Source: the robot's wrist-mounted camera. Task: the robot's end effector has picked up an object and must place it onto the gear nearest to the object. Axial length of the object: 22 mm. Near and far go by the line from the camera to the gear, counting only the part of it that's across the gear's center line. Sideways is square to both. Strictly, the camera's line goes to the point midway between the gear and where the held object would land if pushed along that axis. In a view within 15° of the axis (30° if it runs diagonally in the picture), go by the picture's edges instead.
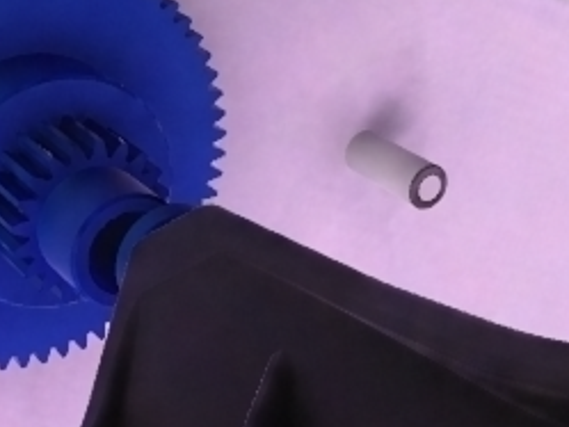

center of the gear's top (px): [129, 253]
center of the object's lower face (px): [169, 258]
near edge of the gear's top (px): [88, 219]
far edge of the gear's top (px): [169, 285]
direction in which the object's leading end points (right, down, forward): [-0.51, -0.35, 0.78]
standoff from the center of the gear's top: 2.5 mm
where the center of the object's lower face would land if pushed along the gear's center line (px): [160, 250]

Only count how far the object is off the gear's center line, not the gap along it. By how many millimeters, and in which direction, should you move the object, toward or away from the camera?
3.2 mm toward the camera

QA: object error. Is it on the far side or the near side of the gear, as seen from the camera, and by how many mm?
Far side, 3.2 mm
